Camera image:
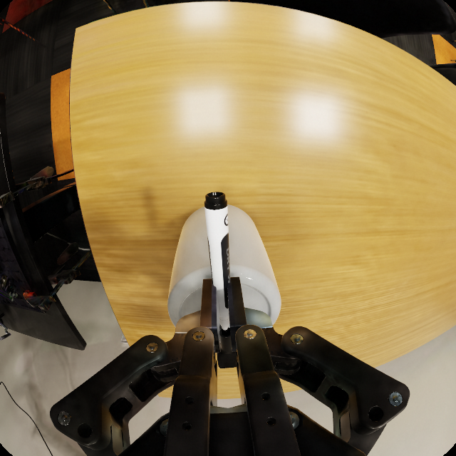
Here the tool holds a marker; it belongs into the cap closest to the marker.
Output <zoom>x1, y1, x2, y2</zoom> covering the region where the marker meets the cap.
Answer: <zoom>180, 270, 280, 370</zoom>
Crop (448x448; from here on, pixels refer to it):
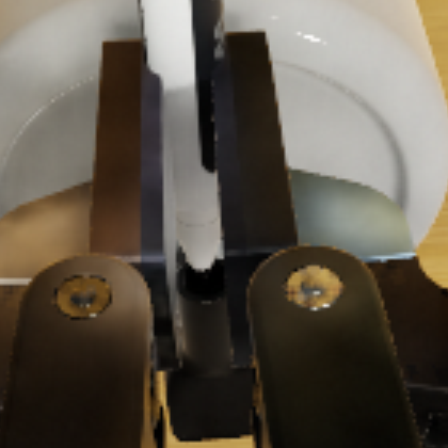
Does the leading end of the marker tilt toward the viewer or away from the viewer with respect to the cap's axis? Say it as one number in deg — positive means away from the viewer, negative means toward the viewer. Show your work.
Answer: If it were straight, the marker would be seen about 39° from end-on
It's seen about 37° from end-on
Its tail end leans 39 - 37 = 2° toward the viewer, so its leading end points away from the viewer
Answer: 2
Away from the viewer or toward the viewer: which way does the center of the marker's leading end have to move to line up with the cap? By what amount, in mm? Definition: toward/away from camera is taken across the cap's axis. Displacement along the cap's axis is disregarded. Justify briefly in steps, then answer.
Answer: Leading end at [202, 276], cap at [205, 278]
Gap along the axis ≈ 2.8 mm
Pushed straight in, it lands at [203, 287]
Its miss has a component of 9.3 px toward the viewer
Scale that way ≈ 4.83 px/mm
Offset = 9.3 / 4.83 = 1.9 mm
Answer: away, 1.9 mm
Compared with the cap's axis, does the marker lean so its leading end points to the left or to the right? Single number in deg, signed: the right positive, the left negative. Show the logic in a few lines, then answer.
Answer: Leading end at [202, 276]
50 mm back along its center line: [182, 27]
If it were straight, that would be at [177, 17]
The difference has a component of 3.8 px to the right
At about 8.27 px/mm, that's 3.8 / 8.27 = 0.5 mm
Its tail end leans asin(0.5 / 50) = 1° that way, so its leading end points to the left
Answer: -1
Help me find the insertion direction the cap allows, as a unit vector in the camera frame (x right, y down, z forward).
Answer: [0.05, 0.92, 0.40]
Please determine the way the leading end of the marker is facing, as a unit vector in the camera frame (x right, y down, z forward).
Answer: [0.04, 0.90, 0.44]
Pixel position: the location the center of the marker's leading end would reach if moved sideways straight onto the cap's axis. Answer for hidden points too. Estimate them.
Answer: [204, 267]
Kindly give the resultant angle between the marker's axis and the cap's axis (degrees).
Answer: 3°
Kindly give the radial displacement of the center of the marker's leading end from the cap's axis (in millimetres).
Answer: 2.0 mm
